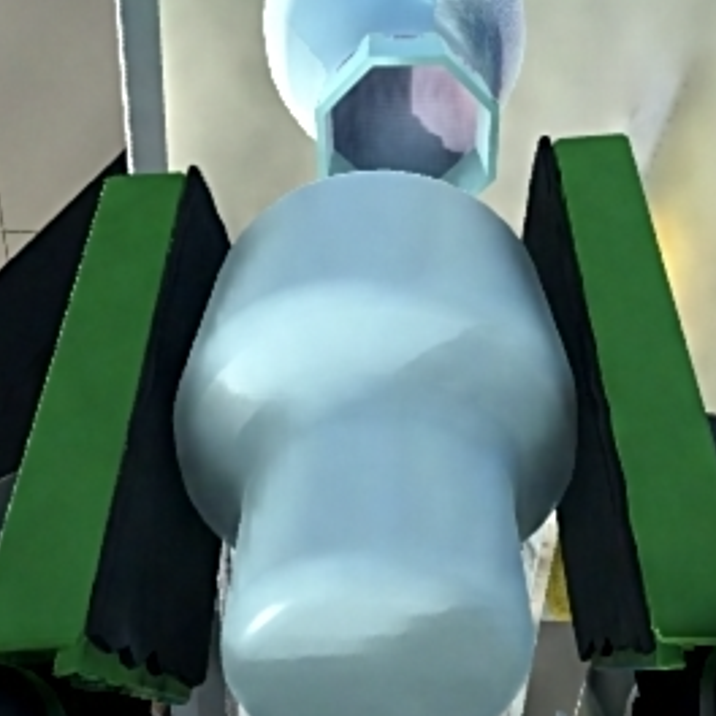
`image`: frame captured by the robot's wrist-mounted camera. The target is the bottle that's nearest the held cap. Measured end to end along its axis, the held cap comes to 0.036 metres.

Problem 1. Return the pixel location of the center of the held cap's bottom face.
(379, 309)
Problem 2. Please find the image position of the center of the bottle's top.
(407, 146)
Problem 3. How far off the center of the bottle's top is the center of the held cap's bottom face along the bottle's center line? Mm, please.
30.9 mm
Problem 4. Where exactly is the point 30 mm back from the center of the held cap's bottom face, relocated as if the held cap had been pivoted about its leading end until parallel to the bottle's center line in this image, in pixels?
(378, 573)
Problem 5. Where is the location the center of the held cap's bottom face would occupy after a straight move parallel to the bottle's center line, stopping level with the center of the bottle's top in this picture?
(379, 192)
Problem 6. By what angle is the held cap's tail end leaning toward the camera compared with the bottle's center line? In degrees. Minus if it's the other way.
-1
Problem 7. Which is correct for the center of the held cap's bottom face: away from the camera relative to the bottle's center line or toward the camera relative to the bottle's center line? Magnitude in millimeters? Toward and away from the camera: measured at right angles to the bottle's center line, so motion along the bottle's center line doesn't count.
Away, 7.3 mm
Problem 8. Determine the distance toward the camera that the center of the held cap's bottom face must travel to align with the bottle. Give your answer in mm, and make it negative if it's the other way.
7.3
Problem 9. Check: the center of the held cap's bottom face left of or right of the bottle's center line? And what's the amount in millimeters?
Left, 4.6 mm
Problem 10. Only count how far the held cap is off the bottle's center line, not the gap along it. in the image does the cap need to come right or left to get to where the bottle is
right
